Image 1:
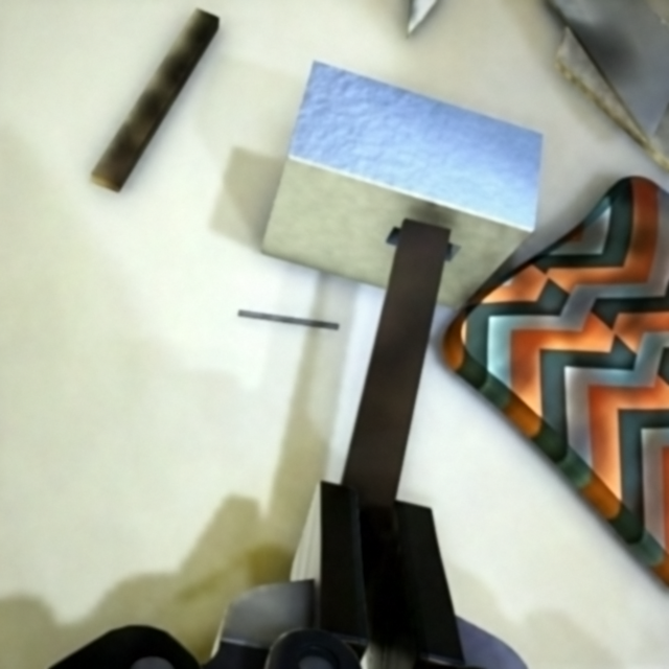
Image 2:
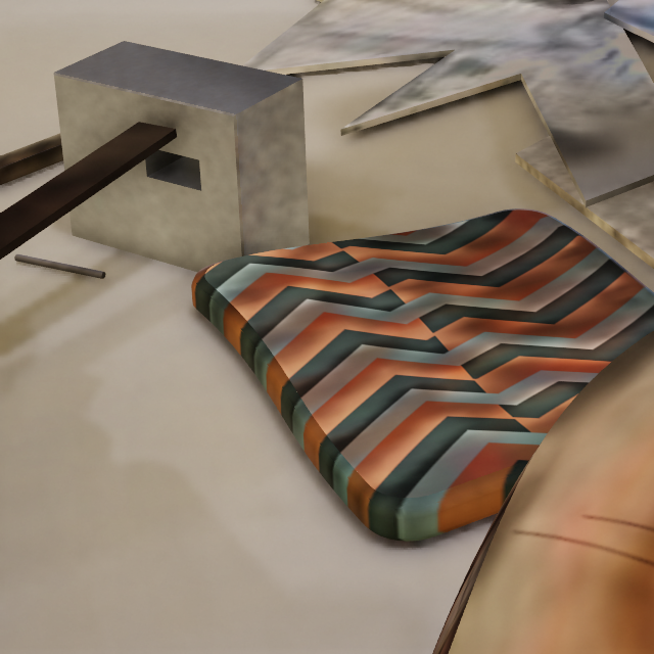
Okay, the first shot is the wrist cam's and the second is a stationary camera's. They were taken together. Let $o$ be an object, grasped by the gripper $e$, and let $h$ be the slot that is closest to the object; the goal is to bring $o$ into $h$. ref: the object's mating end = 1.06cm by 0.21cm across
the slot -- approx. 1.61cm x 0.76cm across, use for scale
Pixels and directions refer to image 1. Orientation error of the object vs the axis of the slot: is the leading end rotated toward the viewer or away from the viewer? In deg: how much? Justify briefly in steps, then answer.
If it were straight, the object would be seen about 56° from end-on
It's seen about 63° from end-on
Its rear end leans 63 - 56 = 7° away from the viewer, so its leading end points toward the viewer
Answer: 7 degrees toward
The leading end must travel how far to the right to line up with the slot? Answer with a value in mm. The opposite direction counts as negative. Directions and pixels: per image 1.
-0.2
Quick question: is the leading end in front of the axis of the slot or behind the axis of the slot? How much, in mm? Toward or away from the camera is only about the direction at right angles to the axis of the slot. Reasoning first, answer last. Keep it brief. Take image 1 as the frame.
Image 1: leading end at x=426, y=224, slot at x=422, y=244
Image 2: leading end at x=158, y=128, slot at x=172, y=168
Let g be the gap along the axis, d the offset away from image 1's camera, and s the offset to the right in image 1
s ≈ 0.2 mm
In image 1 it looks -4.3 mm out along the axis: 0.85 g + 0.53 d = -4.3
In image 2 it looks -9.4 mm across the axis (down is positive): 0.94 d + 0.33 s = -9.4
Solving: g = 1.2 mm, d = -10.1 mm
Answer: 10.1 mm in front
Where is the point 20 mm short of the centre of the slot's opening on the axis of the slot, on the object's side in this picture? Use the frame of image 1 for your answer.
x=409, y=322
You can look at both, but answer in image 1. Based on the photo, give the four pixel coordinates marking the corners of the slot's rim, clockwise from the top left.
x=394, y=226, x=462, y=246, x=449, y=261, x=384, y=242
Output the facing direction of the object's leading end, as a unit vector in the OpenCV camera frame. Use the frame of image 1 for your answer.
[0.22, -0.93, 0.30]
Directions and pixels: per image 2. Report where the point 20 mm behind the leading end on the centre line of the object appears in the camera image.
x=101, y=168
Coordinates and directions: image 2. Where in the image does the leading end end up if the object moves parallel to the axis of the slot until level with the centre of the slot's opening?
x=161, y=127
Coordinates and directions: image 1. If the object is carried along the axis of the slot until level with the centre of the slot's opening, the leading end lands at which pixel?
x=427, y=220
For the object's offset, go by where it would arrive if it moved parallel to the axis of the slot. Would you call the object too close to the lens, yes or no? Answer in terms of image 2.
Yes
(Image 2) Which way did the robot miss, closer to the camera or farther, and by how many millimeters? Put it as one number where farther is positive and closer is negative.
-3.3 mm
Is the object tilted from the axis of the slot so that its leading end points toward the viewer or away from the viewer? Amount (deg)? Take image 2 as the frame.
4 degrees toward
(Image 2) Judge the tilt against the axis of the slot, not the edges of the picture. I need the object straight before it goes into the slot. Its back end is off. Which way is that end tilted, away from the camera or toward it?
Away from the camera.
